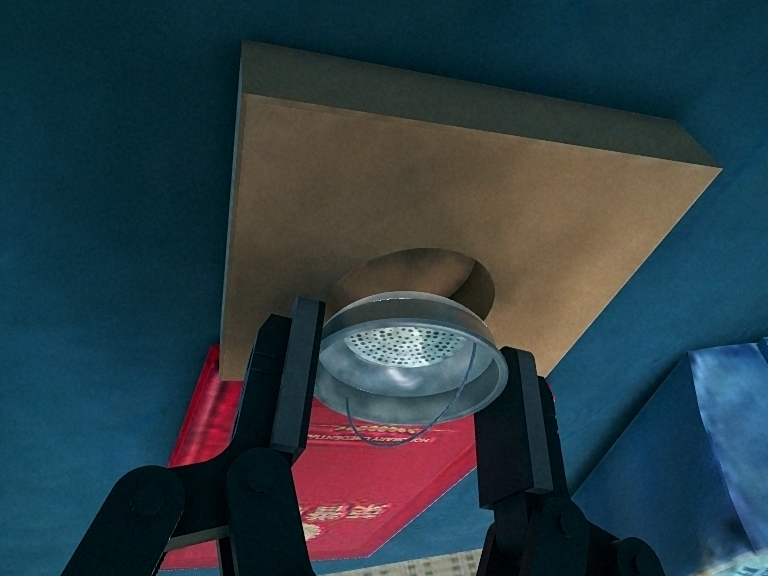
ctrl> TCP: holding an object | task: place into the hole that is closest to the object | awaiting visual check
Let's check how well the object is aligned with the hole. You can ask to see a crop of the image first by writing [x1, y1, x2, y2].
[220, 120, 630, 530]
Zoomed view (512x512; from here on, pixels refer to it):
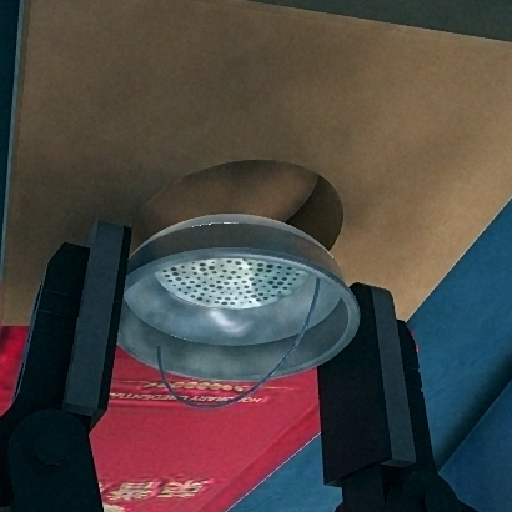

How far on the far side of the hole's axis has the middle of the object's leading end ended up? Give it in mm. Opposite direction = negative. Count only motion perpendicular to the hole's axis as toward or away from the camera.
-6

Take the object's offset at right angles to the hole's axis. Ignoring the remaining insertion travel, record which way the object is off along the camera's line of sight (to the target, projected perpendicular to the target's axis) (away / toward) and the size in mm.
Toward, 6 mm

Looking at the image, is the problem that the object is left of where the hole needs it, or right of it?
It's left of it.

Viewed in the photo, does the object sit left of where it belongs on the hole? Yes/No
Yes

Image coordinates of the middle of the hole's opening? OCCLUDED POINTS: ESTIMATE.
(235, 240)

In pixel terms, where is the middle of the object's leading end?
(231, 266)

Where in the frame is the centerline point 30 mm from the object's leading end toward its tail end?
(231, 396)

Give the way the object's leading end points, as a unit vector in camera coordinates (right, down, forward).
[0.02, -0.77, 0.64]

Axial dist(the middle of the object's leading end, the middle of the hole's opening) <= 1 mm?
No

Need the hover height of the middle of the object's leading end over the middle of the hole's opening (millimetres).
11 mm

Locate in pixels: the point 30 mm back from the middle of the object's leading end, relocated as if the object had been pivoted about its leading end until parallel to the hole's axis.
(262, 392)

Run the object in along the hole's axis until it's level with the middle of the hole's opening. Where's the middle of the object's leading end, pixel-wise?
(221, 228)
